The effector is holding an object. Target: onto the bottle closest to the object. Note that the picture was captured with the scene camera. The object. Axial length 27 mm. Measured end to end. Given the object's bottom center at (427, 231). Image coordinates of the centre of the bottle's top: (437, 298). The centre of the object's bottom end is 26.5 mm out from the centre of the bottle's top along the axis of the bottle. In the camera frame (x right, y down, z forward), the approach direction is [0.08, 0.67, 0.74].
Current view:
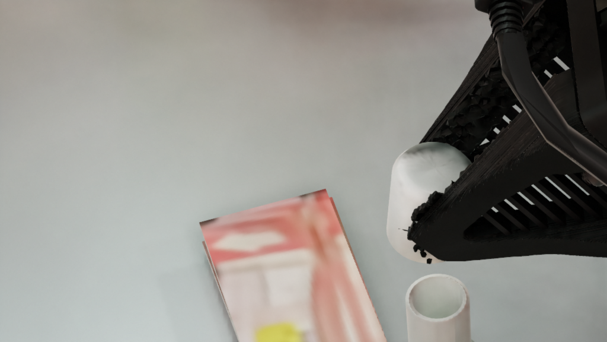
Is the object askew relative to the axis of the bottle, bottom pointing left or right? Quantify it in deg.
6° left

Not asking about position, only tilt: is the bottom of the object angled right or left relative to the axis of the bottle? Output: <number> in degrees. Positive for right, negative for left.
-6
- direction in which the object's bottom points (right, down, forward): [-0.03, 0.66, 0.75]
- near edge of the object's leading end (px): (429, 263)

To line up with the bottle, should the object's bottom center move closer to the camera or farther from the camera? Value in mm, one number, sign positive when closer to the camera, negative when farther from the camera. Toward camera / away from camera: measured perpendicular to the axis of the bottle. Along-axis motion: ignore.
3.3

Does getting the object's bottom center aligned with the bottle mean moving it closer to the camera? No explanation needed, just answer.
yes
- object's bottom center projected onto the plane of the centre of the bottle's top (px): (430, 290)
